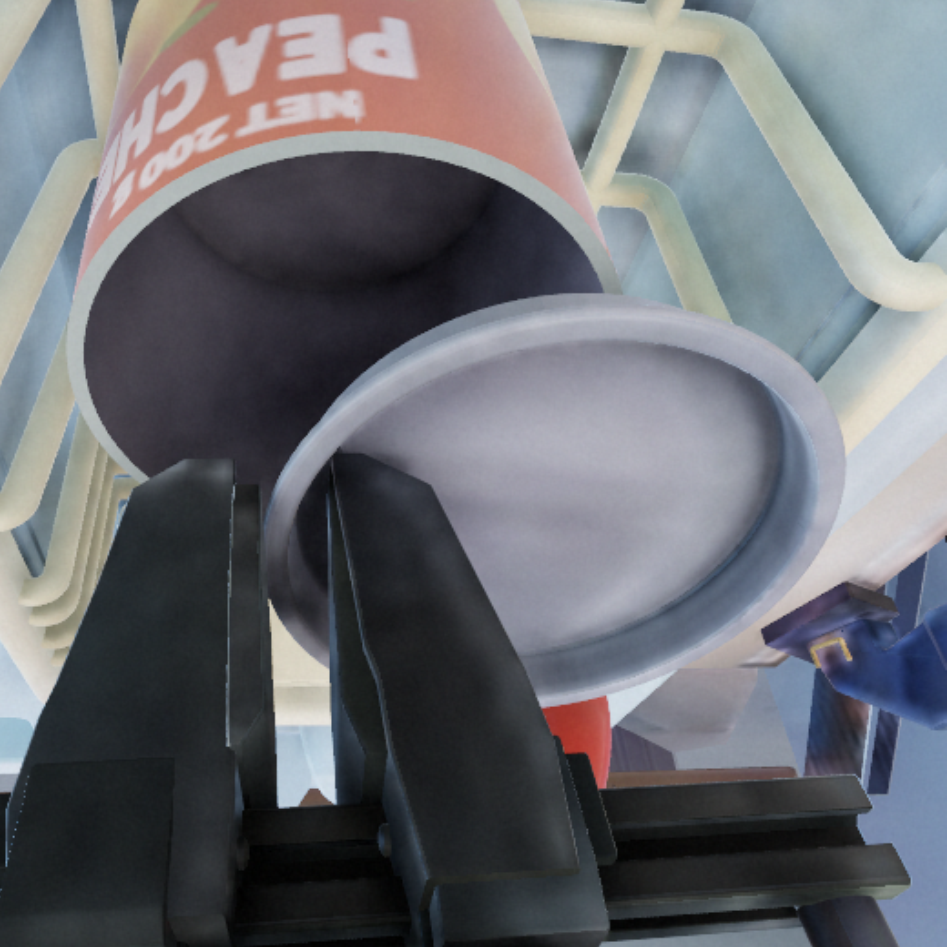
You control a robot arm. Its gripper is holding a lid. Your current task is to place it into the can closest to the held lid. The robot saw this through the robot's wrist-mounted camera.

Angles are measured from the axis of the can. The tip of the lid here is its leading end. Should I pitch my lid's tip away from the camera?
No.
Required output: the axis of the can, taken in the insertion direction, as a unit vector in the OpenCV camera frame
[-0.07, -0.86, 0.51]
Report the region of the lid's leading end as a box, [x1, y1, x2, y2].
[292, 293, 783, 649]
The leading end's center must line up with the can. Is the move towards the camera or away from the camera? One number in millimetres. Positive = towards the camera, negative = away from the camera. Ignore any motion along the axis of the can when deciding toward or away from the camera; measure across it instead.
14.1
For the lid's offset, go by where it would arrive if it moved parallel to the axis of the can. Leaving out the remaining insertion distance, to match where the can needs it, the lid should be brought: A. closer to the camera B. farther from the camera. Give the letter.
A
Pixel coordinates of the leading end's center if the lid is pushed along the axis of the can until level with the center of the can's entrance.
(516, 443)
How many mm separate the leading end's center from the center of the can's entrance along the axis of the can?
10.8 mm
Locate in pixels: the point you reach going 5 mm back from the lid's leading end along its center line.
(538, 541)
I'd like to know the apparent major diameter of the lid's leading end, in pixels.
503
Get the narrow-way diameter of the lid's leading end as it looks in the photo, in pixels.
343
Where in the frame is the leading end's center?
(530, 511)
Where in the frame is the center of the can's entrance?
(350, 395)
